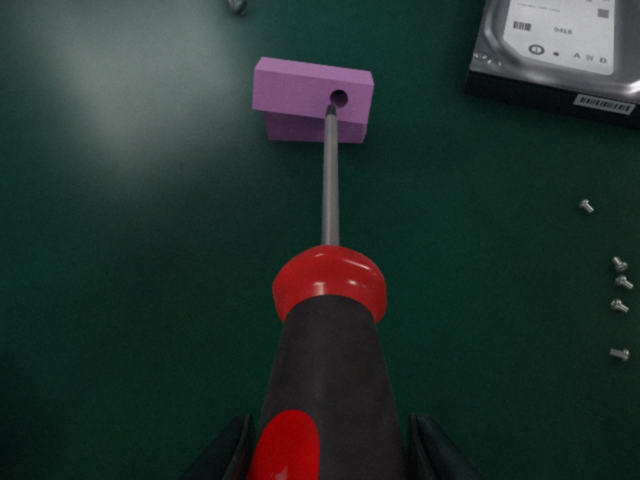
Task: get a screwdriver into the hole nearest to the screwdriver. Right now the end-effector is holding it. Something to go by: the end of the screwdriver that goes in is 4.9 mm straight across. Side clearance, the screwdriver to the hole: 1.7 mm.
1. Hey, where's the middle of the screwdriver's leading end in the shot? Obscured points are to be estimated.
[331, 105]

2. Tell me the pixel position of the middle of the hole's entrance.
[338, 98]

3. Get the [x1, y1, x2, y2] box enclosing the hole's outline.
[329, 89, 348, 107]

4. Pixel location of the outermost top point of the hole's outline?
[339, 89]

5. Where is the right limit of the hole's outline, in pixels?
[348, 98]

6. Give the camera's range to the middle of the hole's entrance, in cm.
23.1 cm

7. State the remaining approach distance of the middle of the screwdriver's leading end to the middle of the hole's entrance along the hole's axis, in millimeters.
Can't tell exactly when looking along the axis: roughly 1 to 25 mm. A side view would help.

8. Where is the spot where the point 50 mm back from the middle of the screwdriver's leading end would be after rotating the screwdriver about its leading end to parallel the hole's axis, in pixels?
[330, 148]

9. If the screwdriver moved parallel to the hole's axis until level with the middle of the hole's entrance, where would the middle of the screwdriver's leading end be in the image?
[331, 92]

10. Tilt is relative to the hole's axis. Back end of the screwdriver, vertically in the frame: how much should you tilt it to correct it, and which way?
7°, up

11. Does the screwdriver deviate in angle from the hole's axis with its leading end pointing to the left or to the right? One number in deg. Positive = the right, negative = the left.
0

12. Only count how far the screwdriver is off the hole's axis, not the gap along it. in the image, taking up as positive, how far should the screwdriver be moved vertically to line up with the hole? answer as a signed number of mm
-3 mm
